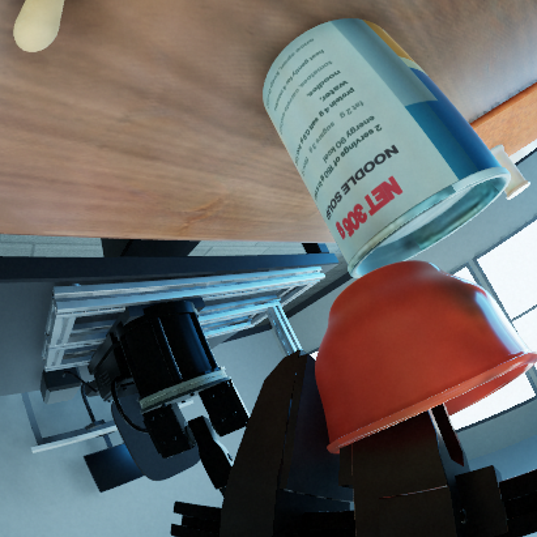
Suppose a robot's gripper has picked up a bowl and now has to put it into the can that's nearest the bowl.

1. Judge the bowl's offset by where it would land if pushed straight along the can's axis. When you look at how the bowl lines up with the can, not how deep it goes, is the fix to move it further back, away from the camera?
Yes
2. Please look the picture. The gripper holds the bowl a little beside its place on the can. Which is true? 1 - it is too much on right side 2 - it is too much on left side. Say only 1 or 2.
2
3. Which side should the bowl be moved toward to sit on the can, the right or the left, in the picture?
right
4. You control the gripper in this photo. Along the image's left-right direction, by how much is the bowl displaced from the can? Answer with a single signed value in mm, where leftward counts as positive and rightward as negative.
+21 mm
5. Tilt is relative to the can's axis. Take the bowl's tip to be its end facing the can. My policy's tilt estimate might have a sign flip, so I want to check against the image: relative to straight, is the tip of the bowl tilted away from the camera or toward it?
The tip is tilted away from the camera.
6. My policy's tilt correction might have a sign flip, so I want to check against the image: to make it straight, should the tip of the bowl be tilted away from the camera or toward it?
The tip should be tilted toward the camera.
